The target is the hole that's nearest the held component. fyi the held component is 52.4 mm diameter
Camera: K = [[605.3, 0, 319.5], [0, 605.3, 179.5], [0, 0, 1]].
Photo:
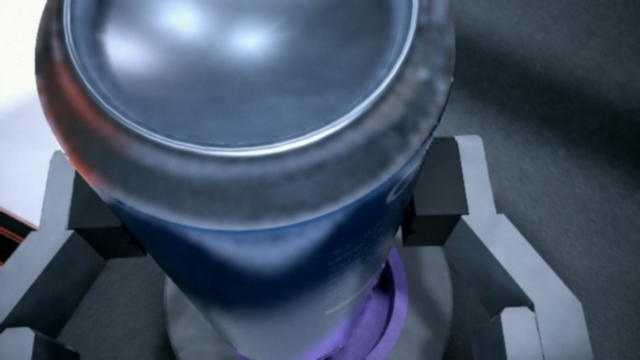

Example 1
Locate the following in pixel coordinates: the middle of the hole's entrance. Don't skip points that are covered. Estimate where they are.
(311, 287)

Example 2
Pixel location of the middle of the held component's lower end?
(288, 283)

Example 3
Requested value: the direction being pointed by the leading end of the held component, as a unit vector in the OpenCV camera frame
[-0.01, 0.40, 0.92]

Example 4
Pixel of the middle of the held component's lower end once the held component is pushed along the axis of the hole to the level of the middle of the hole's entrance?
(286, 291)

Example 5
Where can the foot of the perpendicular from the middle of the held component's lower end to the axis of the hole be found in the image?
(315, 278)

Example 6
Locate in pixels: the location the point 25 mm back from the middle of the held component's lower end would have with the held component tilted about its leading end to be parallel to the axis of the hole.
(292, 262)

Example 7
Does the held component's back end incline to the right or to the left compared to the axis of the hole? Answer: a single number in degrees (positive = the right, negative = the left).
-5

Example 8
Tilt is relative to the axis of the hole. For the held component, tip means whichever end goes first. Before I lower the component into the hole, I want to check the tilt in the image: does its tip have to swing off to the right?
No

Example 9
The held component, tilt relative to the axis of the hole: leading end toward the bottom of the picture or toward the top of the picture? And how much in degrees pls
1 degree down

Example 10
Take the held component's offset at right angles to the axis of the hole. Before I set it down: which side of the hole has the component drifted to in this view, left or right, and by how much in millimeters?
Left, 8.6 millimeters

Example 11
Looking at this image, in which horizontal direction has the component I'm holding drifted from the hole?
To the left.

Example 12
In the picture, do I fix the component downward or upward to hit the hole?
Fix it upward in the picture.

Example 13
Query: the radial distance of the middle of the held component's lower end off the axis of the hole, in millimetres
8.7
